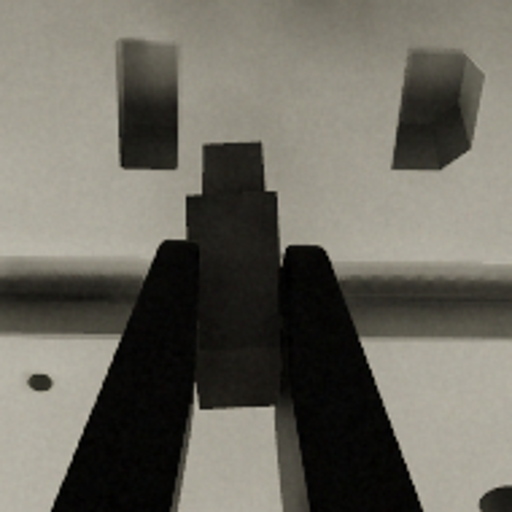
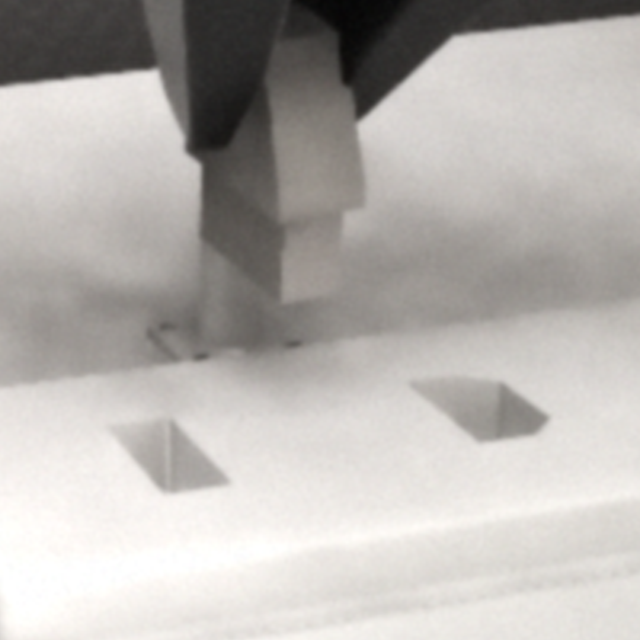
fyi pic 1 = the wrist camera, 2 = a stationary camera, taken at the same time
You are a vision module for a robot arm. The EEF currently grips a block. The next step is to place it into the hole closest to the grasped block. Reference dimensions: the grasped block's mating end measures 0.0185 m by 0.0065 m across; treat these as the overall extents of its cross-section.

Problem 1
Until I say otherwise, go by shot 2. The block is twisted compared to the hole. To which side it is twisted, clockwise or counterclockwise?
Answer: Counterclockwise
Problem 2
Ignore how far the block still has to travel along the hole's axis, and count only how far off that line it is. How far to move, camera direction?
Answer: 4.3 mm toward the camera.
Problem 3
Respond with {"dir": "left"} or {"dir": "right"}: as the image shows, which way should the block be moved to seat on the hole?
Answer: {"dir": "left"}
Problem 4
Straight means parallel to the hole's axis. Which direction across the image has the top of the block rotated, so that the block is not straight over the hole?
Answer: Right
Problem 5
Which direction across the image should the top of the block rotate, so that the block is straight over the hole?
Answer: Left
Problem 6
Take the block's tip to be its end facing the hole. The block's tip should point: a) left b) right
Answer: b
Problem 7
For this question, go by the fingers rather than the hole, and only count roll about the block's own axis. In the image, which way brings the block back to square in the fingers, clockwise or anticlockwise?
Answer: clockwise
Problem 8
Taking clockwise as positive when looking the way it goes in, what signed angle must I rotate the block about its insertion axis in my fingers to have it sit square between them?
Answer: 7°
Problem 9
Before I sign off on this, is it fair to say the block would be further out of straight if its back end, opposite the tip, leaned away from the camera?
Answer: No
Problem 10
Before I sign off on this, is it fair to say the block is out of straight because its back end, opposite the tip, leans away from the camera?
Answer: No
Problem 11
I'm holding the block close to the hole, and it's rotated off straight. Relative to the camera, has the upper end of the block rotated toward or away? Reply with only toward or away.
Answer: toward
